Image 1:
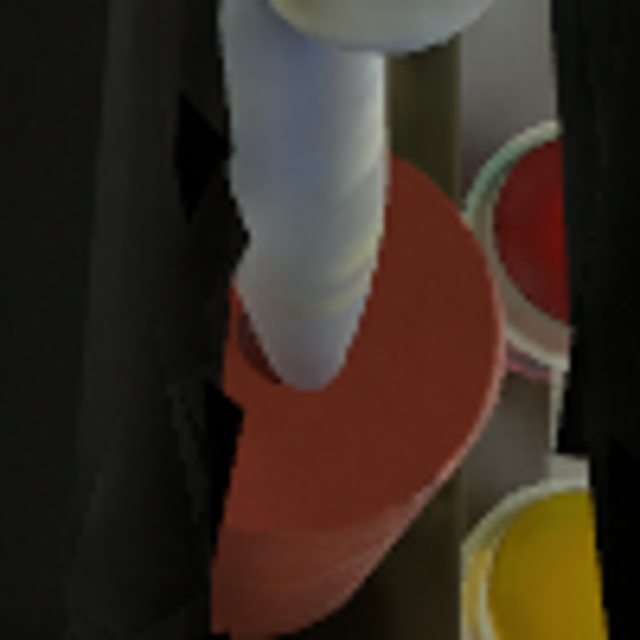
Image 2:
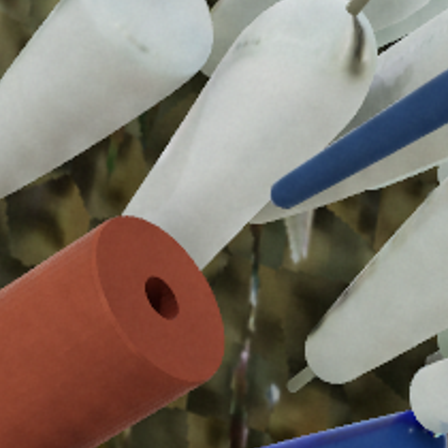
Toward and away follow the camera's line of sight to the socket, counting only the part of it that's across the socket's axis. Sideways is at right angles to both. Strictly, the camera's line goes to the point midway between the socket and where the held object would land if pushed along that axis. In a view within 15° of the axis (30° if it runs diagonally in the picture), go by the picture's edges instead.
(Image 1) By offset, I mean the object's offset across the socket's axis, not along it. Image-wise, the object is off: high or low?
Low
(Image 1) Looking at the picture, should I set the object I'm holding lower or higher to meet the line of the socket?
higher
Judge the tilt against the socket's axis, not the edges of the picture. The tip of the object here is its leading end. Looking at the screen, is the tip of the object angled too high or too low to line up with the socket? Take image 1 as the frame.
Too low
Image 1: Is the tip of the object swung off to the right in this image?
No.
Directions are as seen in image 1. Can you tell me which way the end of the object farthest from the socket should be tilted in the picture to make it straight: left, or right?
Left
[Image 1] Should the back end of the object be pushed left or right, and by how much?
Left, 3°
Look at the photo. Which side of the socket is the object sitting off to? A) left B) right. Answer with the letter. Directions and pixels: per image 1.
B
